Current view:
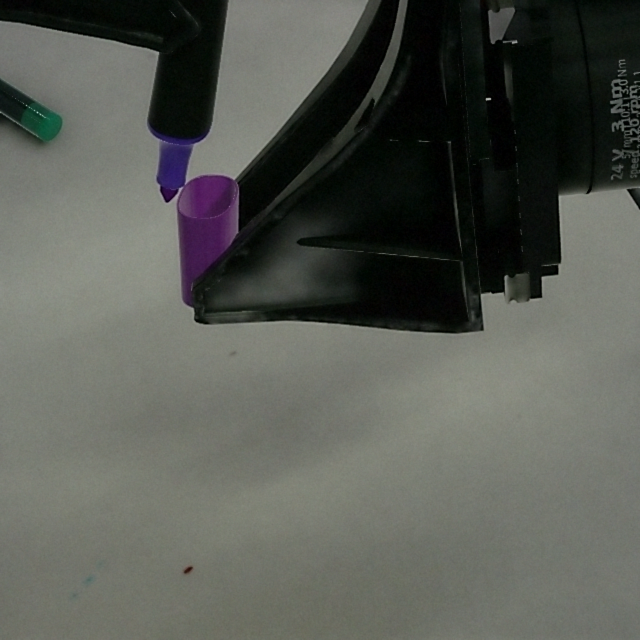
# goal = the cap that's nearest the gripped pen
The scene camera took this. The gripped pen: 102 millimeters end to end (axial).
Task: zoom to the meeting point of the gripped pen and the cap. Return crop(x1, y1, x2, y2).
crop(60, 80, 270, 290)
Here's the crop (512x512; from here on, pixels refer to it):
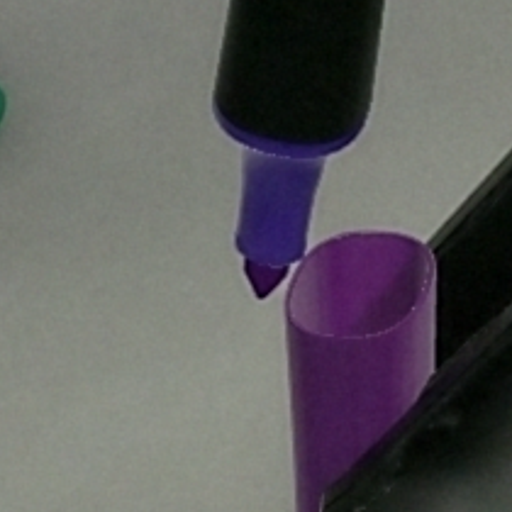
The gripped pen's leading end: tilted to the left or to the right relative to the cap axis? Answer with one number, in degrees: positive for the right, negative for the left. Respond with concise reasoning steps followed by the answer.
Leading end at (261, 299)
30 mm back along its center line: (297, 63)
If it were straight, that would be at (251, 54)
The difference has a component of 46.5 px to the right
At about 9.27 px/mm, that's 46.5 / 9.27 = 5.0 mm
Its back end leans asin(5.0 / 30) = 10° that way, so its leading end points to the left
Final answer: -10
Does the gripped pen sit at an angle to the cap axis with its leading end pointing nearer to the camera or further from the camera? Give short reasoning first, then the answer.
If it were straight, the gripped pen would be seen about 62° from end-on
It's seen about 59° from end-on
Its back end leans 62 - 59 = 3° nearer to the camera, so its leading end points further from the camera
Final answer: further
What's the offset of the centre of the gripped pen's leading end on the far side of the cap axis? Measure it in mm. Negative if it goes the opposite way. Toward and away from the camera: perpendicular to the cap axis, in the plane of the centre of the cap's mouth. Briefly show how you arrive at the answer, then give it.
Leading end at (261, 299), cap at (360, 283)
Gap along the axis ≈ 6.2 mm
Pushed straight in, it lands at (263, 348)
Its miss has a component of 62.5 px nearer to the camera
Scale that way ≈ 4.15 px/mm
Offset = 62.5 / 4.15 = 15.1 mm
Final answer: -15.1
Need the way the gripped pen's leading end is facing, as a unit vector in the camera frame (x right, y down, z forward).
[-0.18, 0.82, 0.55]
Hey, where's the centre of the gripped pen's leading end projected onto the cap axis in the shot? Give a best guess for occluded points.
(358, 234)
